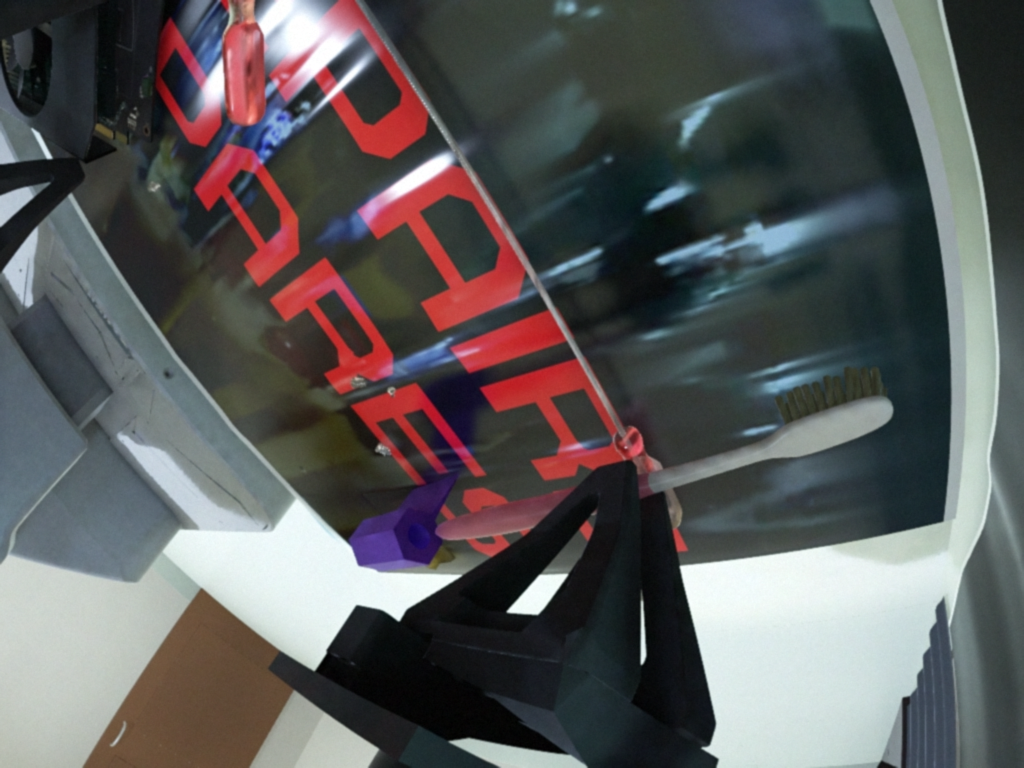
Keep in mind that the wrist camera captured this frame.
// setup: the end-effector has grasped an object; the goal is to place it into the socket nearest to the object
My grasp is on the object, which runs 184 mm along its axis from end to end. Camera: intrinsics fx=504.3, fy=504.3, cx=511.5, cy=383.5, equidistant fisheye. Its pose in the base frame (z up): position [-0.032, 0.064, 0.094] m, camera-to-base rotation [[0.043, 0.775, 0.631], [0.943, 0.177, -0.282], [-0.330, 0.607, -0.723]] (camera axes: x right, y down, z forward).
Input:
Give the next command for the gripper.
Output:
Swing the object's rear end 2 deg away from the camera, pivoting on its leading end. Shift the object 4.4 mm towards the camera. Then push it straight in.
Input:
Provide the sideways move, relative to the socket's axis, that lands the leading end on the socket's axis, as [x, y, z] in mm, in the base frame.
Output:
[-2.4, -1.9, 3.1]
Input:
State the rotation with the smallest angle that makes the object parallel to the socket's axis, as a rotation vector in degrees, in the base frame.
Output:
[-2, -1, -1]
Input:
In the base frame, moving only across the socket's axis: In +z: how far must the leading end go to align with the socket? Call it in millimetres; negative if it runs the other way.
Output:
3.1
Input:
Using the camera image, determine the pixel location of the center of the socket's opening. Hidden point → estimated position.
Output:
(419, 536)
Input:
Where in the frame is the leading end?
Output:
(437, 532)
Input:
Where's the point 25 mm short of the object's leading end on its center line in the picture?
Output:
(472, 525)
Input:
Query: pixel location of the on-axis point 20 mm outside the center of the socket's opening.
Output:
(445, 530)
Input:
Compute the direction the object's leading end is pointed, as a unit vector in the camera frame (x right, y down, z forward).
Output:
[-0.69, 0.34, 0.65]
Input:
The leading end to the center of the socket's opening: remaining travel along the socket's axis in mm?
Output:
8.5 mm
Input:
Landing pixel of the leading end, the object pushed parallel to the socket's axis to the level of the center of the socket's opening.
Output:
(426, 535)
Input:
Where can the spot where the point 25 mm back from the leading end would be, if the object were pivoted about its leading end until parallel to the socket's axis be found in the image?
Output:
(474, 524)
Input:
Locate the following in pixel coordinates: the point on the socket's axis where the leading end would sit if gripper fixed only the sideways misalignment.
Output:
(430, 533)
